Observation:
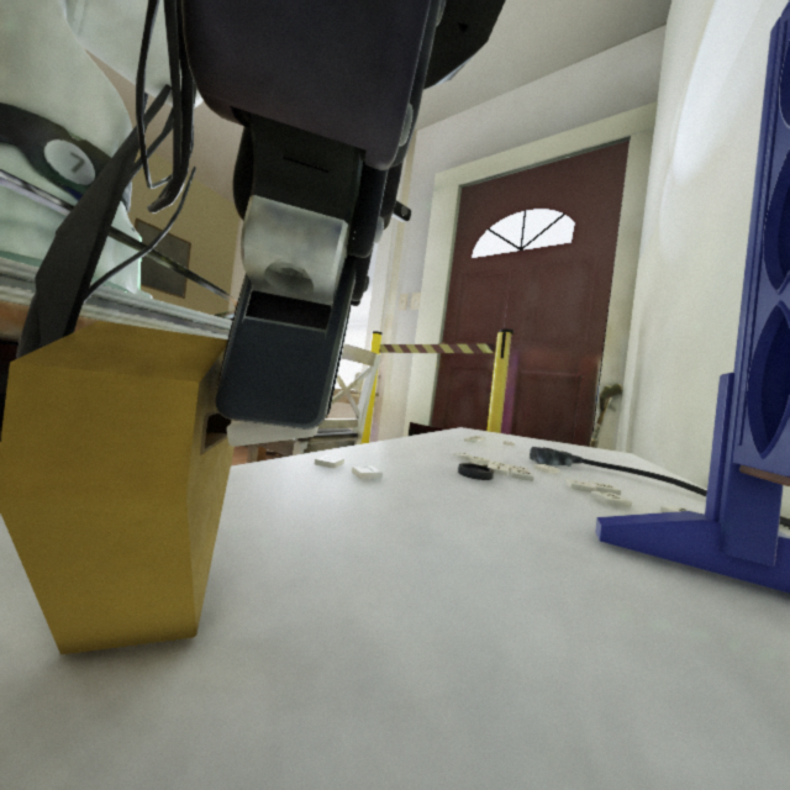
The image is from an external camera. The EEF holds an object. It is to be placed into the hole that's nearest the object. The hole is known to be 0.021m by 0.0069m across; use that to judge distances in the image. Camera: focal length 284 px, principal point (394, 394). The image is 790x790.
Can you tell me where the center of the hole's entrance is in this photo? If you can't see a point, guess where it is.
(220, 426)

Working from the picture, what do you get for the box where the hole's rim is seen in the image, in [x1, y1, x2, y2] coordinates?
[204, 408, 232, 449]

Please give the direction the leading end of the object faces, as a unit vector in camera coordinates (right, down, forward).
[-0.98, 0.10, -0.20]

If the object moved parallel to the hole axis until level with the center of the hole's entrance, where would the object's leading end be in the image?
(220, 424)

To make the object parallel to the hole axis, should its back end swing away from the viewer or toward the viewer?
Away

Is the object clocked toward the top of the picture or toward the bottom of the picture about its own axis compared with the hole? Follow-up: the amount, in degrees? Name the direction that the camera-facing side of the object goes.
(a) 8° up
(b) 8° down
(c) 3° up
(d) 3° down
b

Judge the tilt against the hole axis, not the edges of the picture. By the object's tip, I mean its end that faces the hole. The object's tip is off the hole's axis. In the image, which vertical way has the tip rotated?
Down

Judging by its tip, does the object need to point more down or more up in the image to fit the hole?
up
